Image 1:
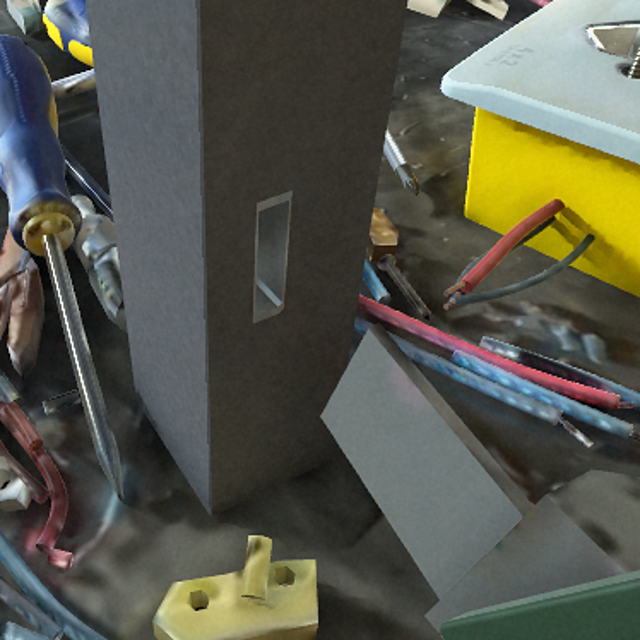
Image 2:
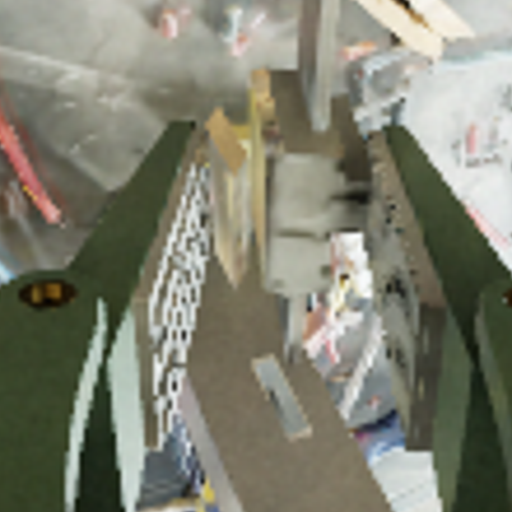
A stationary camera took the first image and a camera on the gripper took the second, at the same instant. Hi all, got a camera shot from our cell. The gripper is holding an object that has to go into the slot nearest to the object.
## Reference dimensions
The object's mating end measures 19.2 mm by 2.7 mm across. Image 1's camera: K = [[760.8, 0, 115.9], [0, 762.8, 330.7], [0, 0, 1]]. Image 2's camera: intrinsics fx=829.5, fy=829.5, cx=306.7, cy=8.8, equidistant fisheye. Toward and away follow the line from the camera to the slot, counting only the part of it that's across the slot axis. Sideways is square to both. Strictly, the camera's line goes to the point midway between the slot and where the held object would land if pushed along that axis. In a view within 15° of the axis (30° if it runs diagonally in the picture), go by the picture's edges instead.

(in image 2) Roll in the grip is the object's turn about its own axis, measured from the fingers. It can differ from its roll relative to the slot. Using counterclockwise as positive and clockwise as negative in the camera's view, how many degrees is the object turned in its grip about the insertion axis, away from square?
+9°
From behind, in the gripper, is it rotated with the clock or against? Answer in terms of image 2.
against
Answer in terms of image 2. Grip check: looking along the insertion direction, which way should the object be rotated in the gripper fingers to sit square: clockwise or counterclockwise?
Clockwise
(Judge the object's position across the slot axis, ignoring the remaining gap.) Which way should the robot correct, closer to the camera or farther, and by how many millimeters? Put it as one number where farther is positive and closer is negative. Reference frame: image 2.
-3.5 mm
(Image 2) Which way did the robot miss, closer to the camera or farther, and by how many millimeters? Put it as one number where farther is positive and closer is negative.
+3.5 mm
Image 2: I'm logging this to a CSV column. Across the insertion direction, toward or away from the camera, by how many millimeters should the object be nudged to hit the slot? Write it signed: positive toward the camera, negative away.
3.5
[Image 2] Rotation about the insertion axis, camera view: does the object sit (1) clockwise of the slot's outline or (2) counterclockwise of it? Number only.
1
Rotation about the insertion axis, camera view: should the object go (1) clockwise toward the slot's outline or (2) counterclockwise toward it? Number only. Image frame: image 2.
2
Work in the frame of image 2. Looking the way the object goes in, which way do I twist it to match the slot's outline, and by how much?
Counterclockwise, 14°
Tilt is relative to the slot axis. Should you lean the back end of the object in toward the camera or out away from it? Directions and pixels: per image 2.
toward
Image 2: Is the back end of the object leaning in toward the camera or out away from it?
away
